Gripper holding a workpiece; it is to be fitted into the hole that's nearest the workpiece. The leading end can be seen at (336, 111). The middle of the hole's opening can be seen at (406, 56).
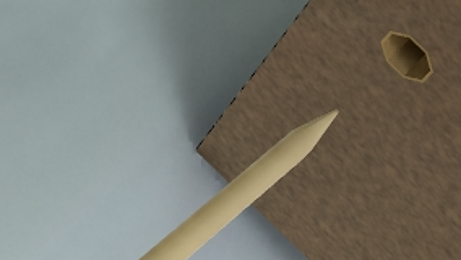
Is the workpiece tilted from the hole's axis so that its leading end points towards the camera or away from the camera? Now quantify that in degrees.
away, 22°
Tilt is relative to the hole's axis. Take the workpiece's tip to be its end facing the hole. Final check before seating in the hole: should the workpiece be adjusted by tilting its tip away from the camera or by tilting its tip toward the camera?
It should be adjusted by tilting its tip 22° toward the camera.
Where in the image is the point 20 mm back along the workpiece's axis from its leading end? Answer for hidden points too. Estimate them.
(272, 166)
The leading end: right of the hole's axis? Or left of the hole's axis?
left
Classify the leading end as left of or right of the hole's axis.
left
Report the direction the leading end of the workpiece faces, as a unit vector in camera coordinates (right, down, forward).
[0.58, -0.51, 0.63]
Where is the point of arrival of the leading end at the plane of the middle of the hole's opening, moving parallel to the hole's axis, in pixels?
(396, 50)
